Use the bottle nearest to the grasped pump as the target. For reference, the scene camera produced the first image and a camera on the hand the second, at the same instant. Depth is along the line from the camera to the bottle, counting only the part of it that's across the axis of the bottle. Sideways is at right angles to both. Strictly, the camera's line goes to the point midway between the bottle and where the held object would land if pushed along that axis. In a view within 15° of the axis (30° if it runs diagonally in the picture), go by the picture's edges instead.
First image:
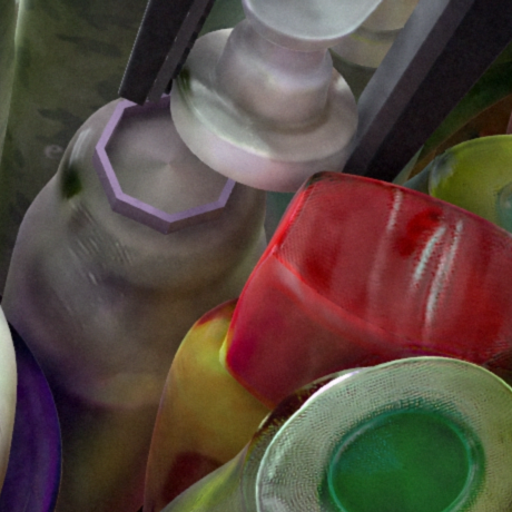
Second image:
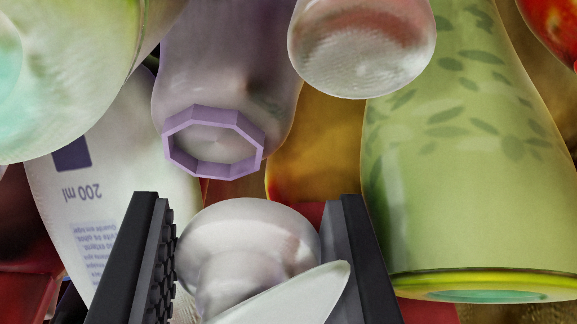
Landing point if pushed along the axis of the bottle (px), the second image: (260, 162)
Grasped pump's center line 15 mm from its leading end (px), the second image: (246, 304)
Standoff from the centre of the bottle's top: 23 mm
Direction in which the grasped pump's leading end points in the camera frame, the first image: [-0.25, 0.67, 0.70]
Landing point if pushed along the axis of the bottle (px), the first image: (231, 189)
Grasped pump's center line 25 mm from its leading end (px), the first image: (307, 10)

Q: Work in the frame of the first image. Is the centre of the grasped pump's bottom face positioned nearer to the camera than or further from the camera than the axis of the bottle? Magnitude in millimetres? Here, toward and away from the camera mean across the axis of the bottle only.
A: Nearer, 2 mm
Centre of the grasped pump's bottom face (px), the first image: (259, 126)
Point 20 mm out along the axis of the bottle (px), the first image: (190, 98)
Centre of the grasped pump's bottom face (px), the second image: (252, 247)
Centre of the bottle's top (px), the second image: (212, 153)
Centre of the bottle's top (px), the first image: (170, 153)

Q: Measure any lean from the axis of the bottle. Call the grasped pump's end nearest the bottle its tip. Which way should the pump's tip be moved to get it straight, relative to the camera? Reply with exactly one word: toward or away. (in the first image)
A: away
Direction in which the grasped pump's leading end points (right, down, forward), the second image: [0.01, -0.58, 0.82]

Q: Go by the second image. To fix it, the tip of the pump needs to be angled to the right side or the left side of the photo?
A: It needs to be angled to the left side.

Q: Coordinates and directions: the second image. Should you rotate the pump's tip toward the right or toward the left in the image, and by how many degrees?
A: Toward the left, 2°
